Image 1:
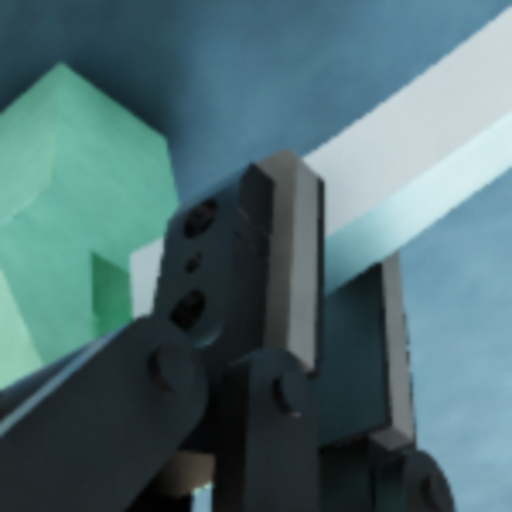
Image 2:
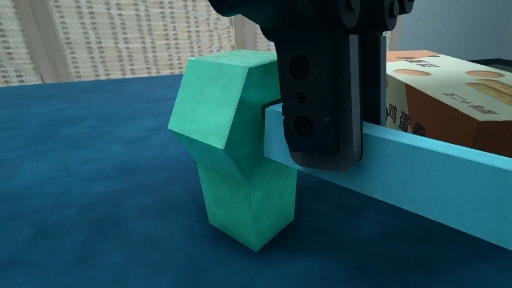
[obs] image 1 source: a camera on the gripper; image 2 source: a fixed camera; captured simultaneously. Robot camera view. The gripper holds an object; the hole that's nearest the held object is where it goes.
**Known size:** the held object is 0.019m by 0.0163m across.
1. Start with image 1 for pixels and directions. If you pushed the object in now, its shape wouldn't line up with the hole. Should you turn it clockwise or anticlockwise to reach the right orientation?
Turn it anticlockwise.
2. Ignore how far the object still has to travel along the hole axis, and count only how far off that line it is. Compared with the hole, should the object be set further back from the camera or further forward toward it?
Further forward
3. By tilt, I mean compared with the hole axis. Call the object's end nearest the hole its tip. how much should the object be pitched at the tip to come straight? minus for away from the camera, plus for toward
-2°
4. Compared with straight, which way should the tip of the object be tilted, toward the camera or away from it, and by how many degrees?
Away from the camera, 2°
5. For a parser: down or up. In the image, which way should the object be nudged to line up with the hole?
up
